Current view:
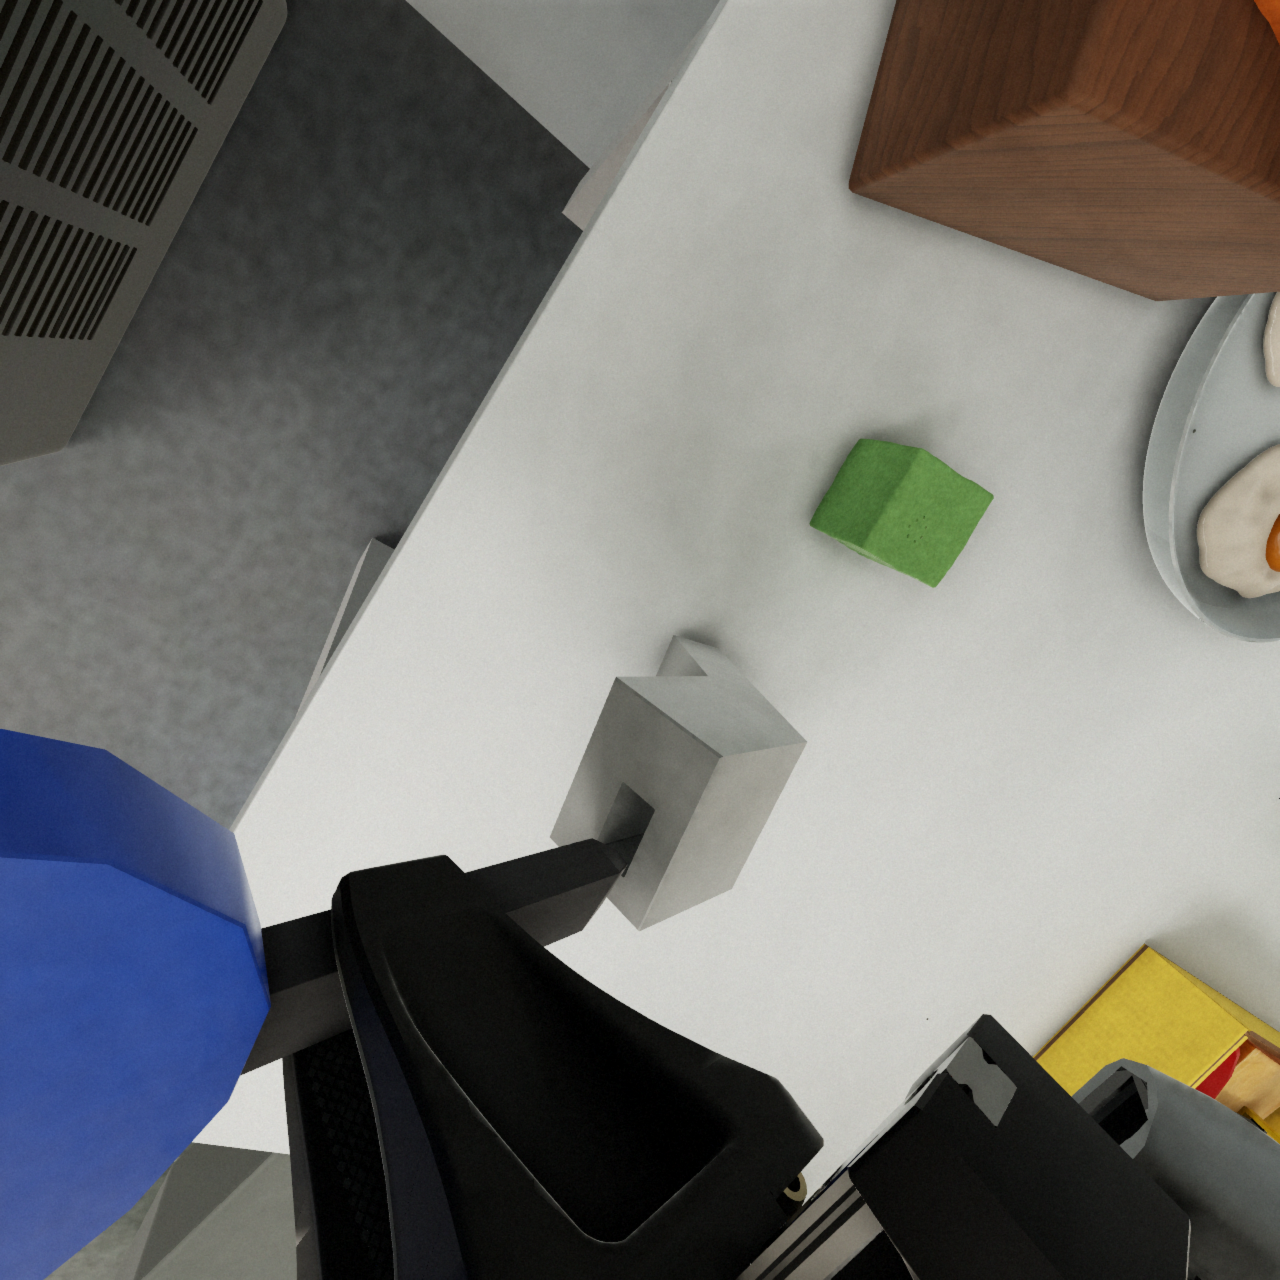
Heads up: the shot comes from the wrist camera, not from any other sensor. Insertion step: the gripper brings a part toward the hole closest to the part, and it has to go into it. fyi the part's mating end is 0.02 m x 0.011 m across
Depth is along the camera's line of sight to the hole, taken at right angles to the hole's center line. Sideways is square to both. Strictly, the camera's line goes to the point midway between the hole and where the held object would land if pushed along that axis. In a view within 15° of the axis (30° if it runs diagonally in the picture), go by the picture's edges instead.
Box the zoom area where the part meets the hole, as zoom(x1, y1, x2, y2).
zoom(460, 700, 770, 1010)
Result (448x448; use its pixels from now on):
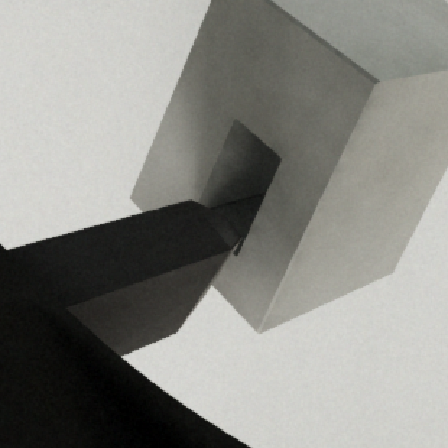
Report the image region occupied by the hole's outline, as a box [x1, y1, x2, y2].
[193, 117, 282, 257]
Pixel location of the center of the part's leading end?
(215, 255)
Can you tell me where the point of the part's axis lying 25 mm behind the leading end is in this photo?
(105, 293)
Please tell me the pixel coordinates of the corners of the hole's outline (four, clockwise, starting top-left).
(235, 117), (282, 158), (236, 257), (193, 213)
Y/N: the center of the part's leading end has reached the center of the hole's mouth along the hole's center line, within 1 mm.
no
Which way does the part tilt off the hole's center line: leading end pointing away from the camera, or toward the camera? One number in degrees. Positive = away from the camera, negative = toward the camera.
1
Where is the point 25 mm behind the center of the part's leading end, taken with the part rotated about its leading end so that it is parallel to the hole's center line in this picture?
(103, 293)
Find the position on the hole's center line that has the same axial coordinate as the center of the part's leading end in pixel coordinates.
(213, 193)
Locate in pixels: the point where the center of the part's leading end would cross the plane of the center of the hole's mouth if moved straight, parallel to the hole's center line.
(238, 247)
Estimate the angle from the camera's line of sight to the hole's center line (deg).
43°
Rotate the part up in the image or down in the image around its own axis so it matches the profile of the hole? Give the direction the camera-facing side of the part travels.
up
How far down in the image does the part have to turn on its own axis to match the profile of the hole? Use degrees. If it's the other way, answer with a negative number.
-8
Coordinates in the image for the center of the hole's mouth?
(236, 187)
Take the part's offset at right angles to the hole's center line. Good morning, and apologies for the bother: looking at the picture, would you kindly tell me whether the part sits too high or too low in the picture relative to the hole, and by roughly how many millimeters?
Too low, by 10 mm
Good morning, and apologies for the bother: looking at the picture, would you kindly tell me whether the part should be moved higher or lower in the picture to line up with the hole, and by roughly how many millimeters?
Higher, by 10 mm
